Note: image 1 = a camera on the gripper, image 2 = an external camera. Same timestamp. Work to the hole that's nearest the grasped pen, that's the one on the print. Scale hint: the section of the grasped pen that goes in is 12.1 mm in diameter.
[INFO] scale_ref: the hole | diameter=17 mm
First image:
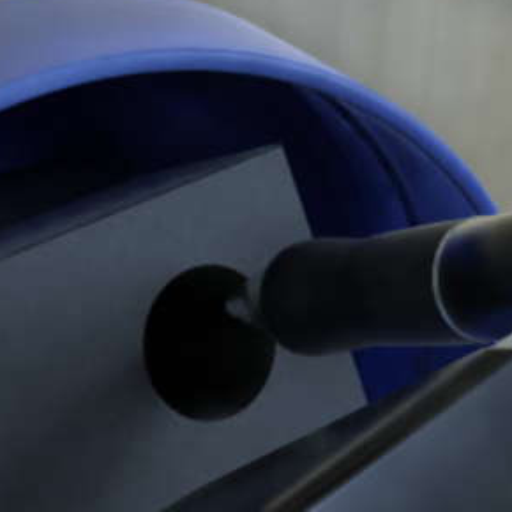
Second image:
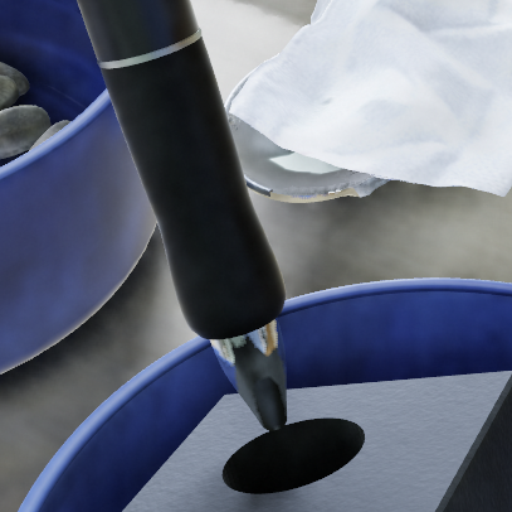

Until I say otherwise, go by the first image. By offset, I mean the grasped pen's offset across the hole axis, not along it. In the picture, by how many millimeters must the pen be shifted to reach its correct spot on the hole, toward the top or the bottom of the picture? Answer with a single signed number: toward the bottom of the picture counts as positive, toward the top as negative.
+4 mm
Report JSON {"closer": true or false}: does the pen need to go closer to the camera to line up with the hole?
{"closer": true}
